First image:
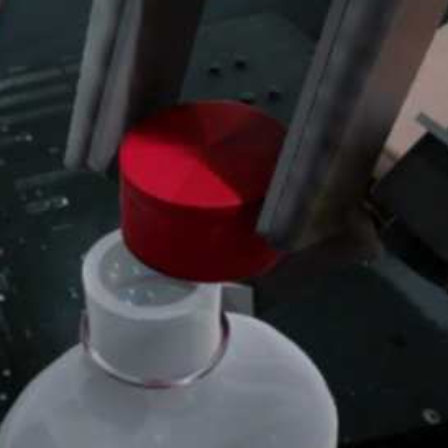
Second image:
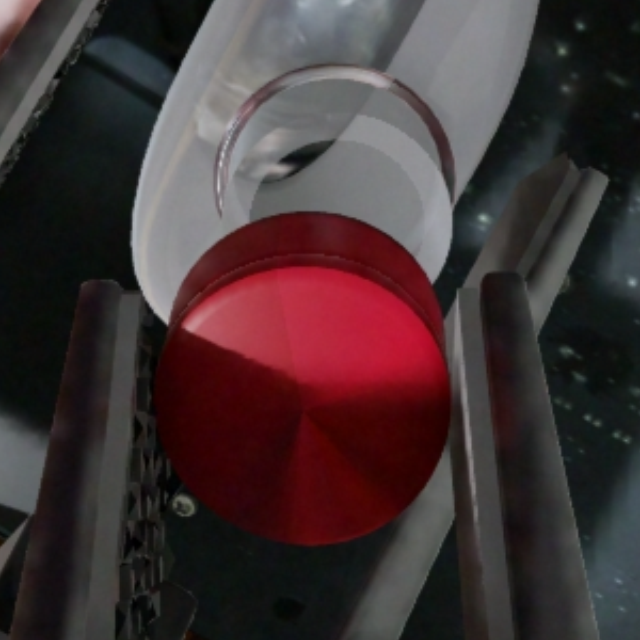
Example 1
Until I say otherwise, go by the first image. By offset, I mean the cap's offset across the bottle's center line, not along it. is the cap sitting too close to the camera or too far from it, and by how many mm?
too far from the camera, 9 mm

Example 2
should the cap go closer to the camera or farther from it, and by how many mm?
closer to the camera, 9 mm

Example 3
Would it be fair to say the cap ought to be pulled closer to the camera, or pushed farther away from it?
pulled

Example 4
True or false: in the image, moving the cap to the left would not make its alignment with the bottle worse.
True

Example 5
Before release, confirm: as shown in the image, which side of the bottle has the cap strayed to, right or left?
Right

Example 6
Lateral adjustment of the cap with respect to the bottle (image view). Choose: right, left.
Left
